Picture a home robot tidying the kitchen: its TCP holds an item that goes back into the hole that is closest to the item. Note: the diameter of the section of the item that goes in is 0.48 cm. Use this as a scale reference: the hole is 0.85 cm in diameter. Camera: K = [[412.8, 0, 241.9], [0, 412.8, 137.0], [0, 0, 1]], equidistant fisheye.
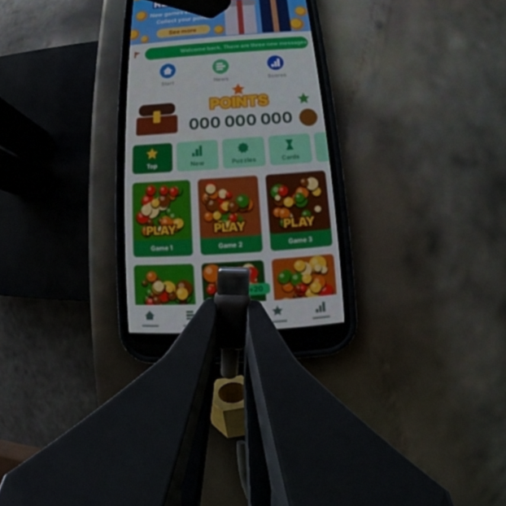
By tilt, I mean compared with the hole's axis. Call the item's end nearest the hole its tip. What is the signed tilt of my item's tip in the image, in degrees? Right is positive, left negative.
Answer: -7°
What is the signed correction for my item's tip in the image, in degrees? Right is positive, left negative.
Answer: 7°
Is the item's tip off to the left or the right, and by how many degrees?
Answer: The left, 7°
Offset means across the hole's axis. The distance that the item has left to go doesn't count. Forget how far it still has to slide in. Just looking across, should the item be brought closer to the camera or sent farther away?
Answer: closer
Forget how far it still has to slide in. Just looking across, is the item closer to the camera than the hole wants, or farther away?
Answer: farther away
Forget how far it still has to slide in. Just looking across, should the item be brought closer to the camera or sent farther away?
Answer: closer
